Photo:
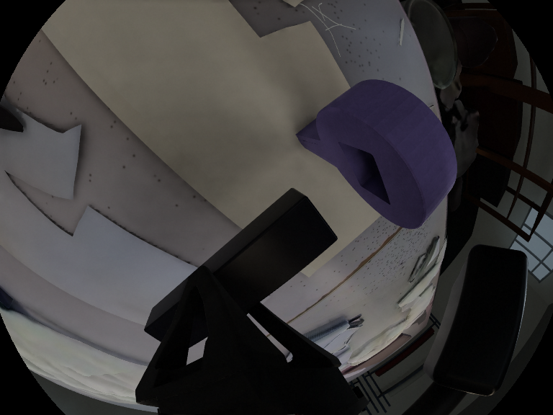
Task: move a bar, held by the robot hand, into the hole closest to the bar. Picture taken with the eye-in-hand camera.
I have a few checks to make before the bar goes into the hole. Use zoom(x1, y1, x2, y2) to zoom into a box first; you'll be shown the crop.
zoom(170, 110, 430, 370)
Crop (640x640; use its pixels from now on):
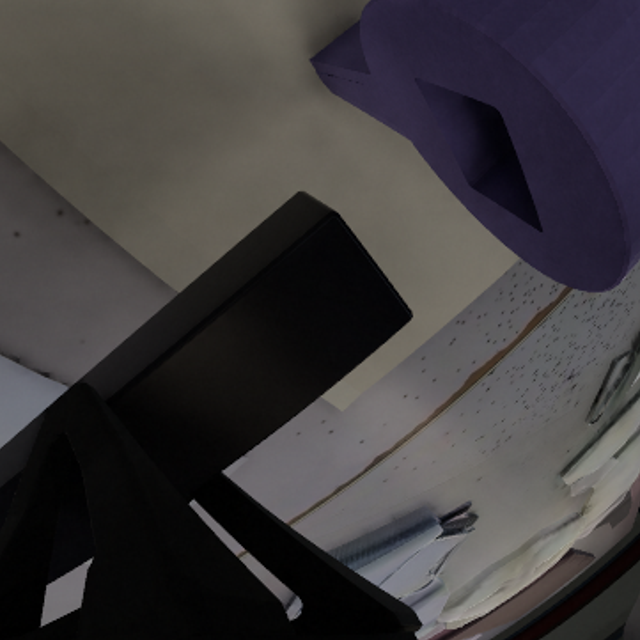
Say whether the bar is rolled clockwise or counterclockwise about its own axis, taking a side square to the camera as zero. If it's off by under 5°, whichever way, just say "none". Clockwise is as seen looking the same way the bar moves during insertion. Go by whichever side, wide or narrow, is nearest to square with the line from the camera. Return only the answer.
Clockwise
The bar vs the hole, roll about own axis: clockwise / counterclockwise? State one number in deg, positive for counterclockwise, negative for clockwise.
13.5
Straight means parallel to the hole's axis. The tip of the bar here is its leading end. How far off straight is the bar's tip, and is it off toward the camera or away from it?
3.1°, away from the camera
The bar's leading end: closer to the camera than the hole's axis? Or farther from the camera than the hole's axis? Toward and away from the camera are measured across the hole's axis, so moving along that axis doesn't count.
Farther
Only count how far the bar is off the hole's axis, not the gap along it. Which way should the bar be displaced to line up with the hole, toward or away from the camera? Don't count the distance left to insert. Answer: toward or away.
toward
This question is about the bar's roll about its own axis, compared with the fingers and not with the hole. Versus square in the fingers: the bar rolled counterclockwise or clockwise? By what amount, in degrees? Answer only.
15.4° counterclockwise
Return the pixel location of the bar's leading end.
(358, 249)
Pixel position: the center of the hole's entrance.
(481, 154)
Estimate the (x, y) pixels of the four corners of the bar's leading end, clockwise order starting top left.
(301, 187), (336, 209), (417, 317), (373, 279)
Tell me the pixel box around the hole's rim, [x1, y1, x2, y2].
[412, 76, 544, 234]
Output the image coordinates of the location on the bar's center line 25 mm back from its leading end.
(279, 317)
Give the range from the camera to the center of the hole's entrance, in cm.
11.3 cm
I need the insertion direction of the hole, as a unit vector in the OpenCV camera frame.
[0.76, -0.65, -0.08]
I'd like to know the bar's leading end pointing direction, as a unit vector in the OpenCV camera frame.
[0.76, -0.65, -0.02]
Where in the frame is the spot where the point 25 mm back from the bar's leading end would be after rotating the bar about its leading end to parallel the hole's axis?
(279, 316)
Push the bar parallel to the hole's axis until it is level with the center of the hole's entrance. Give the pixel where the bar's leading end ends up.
(458, 161)
